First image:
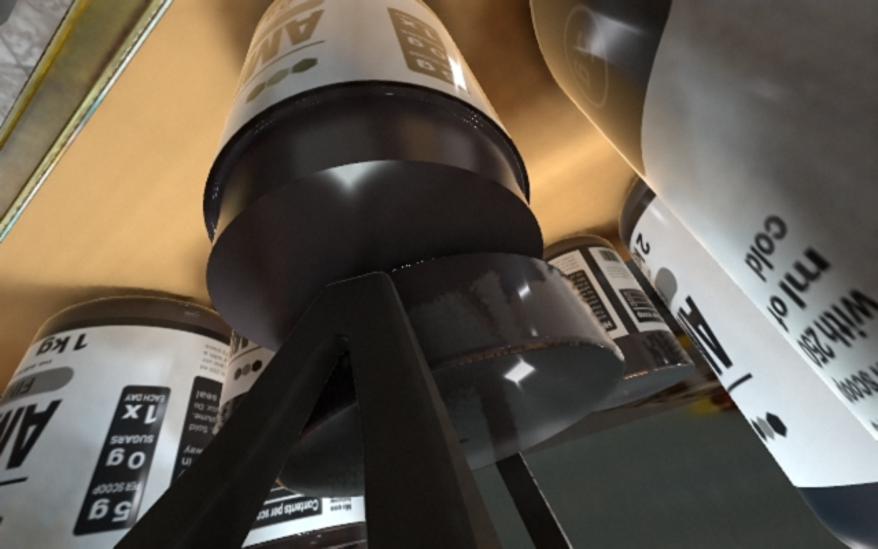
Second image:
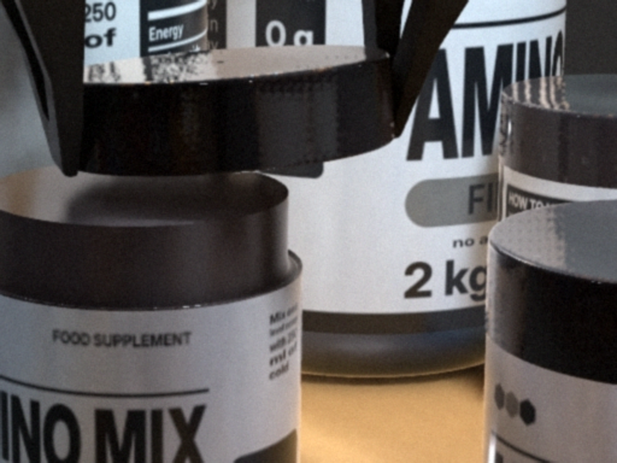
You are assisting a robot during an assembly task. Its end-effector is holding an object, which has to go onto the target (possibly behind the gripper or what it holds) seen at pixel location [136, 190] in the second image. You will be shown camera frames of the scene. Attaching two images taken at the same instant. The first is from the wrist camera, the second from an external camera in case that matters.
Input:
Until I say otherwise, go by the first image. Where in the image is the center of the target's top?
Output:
(392, 296)
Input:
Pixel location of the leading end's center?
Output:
(439, 359)
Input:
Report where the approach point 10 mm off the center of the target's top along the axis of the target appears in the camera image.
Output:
(396, 329)
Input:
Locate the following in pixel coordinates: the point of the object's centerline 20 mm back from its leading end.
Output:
(458, 423)
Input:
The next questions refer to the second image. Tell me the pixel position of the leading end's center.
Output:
(229, 149)
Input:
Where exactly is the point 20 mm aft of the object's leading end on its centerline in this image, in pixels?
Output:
(223, 78)
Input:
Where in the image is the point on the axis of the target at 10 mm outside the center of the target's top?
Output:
(136, 155)
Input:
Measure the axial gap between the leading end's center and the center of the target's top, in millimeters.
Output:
9.6 mm
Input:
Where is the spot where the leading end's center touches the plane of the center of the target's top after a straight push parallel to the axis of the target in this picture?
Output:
(228, 183)
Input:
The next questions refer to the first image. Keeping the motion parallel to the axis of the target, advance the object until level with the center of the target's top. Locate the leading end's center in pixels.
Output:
(433, 332)
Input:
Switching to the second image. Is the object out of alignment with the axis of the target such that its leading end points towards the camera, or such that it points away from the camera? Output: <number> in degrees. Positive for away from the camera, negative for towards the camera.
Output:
-4
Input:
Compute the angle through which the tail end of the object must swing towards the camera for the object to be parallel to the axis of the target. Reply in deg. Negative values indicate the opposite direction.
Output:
+4
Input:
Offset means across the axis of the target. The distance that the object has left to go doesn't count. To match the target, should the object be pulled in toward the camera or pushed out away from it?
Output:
Pulled in
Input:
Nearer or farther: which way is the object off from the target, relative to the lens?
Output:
Farther
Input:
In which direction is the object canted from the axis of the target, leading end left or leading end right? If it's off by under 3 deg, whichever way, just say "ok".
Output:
Right
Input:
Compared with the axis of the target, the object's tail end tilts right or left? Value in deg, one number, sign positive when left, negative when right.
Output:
+5
